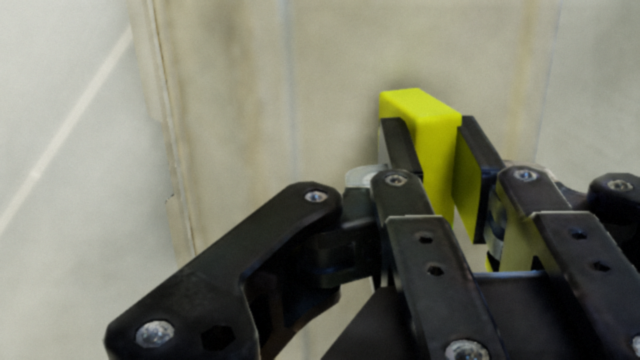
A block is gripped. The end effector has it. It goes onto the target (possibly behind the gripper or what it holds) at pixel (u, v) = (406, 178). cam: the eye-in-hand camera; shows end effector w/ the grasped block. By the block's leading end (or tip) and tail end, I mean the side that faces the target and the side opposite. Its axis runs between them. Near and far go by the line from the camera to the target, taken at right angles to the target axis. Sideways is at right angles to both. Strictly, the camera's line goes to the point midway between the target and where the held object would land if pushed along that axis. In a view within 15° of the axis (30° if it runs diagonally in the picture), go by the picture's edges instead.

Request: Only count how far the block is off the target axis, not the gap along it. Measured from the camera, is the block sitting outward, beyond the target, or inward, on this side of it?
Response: Inward

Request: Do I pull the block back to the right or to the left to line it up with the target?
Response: right

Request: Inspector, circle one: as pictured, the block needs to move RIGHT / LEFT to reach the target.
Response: Right

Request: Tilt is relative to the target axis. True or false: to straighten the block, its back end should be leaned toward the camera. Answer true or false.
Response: false
